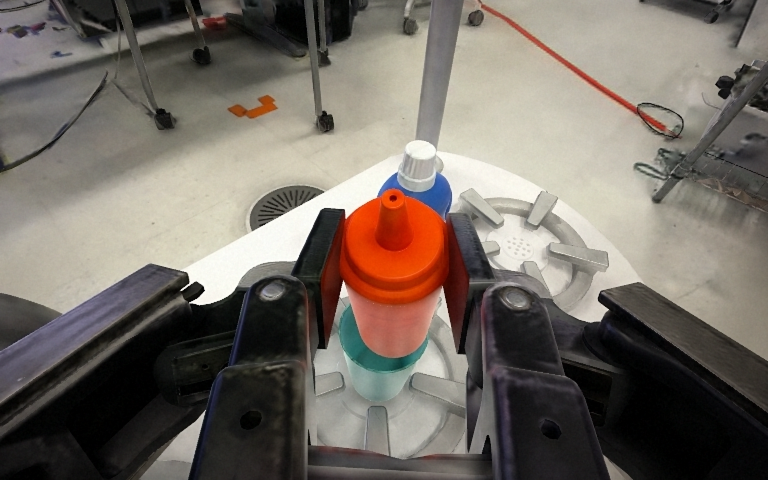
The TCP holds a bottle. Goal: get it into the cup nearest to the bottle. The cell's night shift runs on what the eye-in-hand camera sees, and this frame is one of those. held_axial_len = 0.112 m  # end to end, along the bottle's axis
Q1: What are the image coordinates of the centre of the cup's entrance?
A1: (384, 328)
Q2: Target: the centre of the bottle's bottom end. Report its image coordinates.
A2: (393, 322)
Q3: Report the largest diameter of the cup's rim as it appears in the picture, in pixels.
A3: 86
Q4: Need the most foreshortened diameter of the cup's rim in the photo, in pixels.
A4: 79
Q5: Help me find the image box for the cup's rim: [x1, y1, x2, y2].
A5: [341, 291, 427, 370]
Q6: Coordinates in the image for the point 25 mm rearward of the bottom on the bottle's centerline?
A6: (393, 307)
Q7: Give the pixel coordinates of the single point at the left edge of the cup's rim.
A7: (341, 321)
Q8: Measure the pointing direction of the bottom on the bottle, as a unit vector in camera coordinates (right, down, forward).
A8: [0.02, 0.46, 0.89]
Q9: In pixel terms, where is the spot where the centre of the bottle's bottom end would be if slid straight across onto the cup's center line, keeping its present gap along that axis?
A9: (385, 314)
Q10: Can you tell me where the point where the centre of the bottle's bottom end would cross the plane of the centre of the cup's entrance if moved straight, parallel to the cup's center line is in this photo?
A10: (391, 335)
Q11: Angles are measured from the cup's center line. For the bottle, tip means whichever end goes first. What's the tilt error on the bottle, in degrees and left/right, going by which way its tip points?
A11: 2° right
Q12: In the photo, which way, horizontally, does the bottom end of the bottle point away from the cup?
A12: Right
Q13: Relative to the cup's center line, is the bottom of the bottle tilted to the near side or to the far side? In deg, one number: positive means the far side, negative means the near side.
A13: 13
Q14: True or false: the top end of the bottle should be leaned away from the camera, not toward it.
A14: True
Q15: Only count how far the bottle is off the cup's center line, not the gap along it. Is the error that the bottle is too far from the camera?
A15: No
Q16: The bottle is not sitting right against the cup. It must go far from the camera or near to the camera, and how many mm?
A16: Far from the camera, by 3.9 mm.
